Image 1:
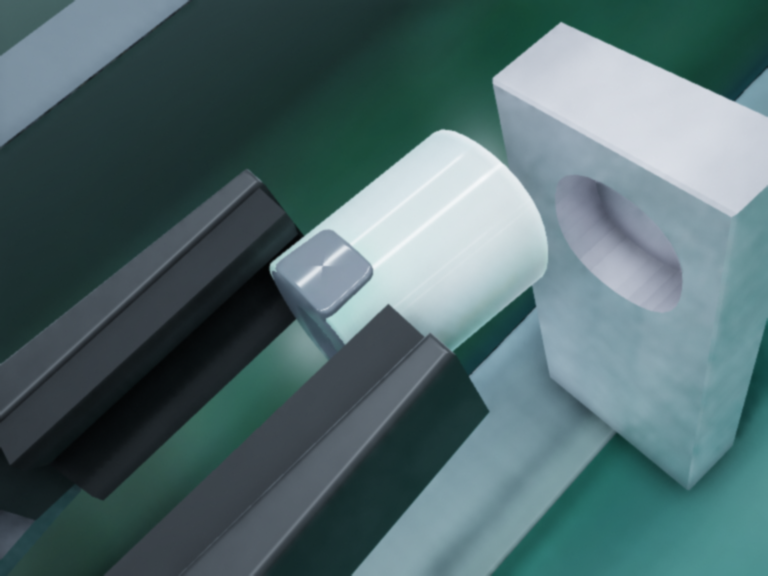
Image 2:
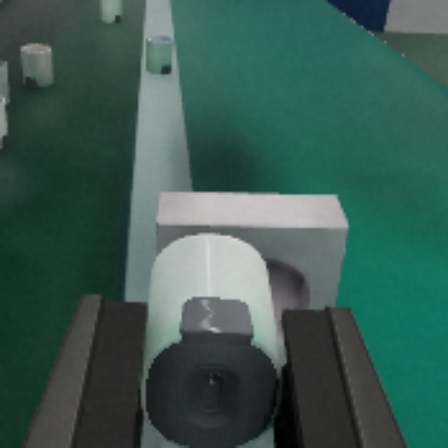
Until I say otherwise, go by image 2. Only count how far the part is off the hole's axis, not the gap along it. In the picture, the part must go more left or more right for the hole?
More right

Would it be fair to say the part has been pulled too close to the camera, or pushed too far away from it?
pulled

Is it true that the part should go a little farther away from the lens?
Yes

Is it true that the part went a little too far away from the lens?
No

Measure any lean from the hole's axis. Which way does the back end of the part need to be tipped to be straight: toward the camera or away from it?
The back end needs to be tipped away from the camera.
